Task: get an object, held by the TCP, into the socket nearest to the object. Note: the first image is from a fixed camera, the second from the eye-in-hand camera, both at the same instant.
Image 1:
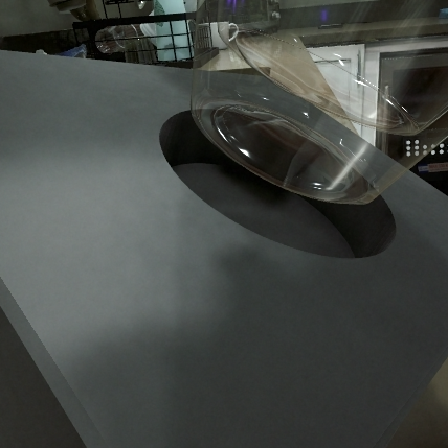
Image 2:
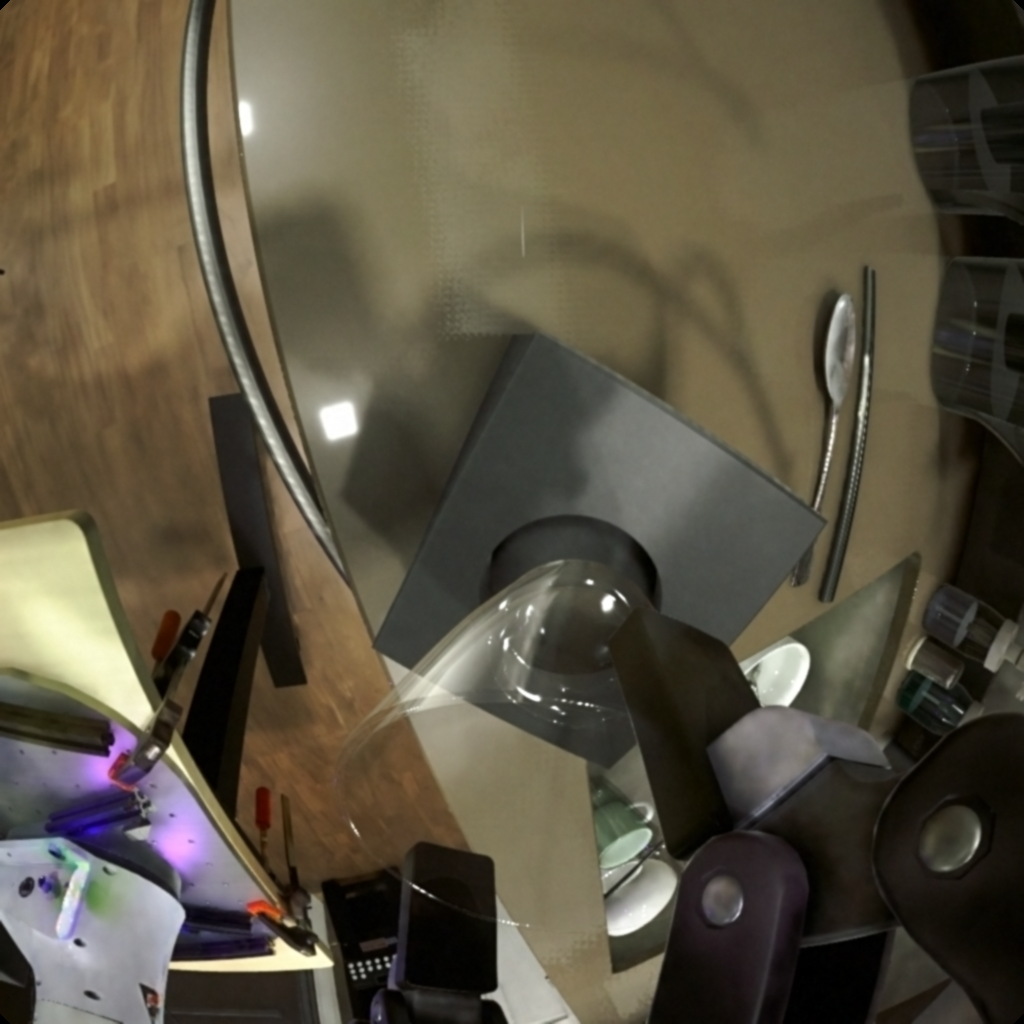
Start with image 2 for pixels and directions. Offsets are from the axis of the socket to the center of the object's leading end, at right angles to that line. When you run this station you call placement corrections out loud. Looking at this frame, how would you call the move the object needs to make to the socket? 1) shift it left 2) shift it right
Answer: 1
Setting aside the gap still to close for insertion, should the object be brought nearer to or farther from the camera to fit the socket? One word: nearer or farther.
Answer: nearer
